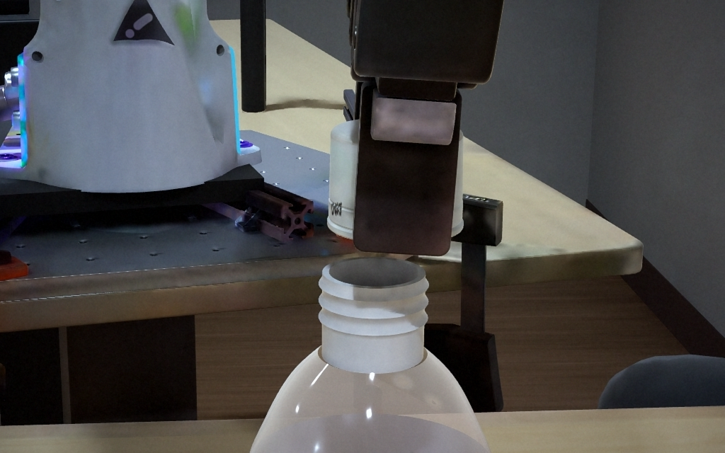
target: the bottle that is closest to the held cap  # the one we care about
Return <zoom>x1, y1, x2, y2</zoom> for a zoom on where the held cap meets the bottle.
<zoom>240, 120, 510, 390</zoom>
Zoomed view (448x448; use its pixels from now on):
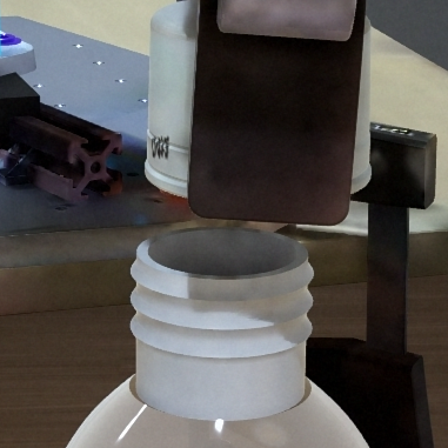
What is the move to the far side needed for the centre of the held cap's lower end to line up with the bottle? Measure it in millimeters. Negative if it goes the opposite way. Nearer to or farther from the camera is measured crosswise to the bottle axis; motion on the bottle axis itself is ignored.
3.9
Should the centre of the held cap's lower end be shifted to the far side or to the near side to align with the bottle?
far side
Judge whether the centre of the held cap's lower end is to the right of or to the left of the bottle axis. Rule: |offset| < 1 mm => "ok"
right
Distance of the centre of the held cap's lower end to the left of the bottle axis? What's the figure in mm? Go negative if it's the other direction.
-4.9
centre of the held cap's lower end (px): (257, 175)
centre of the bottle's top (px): (222, 252)
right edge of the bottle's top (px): (309, 253)
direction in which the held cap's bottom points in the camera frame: [-0.01, 0.96, 0.27]
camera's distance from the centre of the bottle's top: 34.6 cm
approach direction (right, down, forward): [-0.01, 0.96, 0.28]
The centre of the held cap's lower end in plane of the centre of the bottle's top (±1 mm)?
no
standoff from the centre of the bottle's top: 12.9 mm
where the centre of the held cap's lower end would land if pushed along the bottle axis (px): (255, 261)
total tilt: 0°
